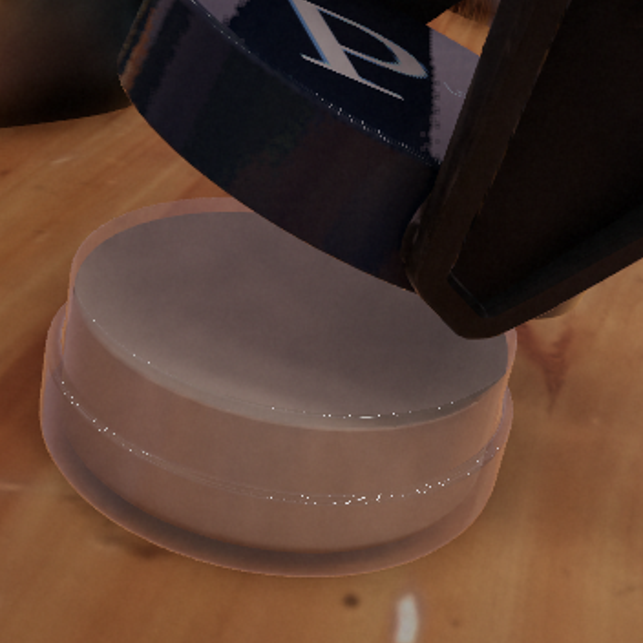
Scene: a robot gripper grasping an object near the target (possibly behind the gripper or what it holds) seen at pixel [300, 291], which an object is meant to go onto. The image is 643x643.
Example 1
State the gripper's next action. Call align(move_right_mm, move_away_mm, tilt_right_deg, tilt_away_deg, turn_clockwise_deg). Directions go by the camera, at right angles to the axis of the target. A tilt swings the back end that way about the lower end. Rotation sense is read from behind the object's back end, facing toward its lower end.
align(-4.2, -3.2, -16, -3, 0)
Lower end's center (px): [359, 167]
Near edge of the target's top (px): [273, 409]
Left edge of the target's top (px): [75, 246]
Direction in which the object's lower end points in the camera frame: [-0.47, 0.82, 0.33]
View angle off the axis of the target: 63°
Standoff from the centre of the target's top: 16.9 mm
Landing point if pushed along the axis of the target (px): [334, 286]
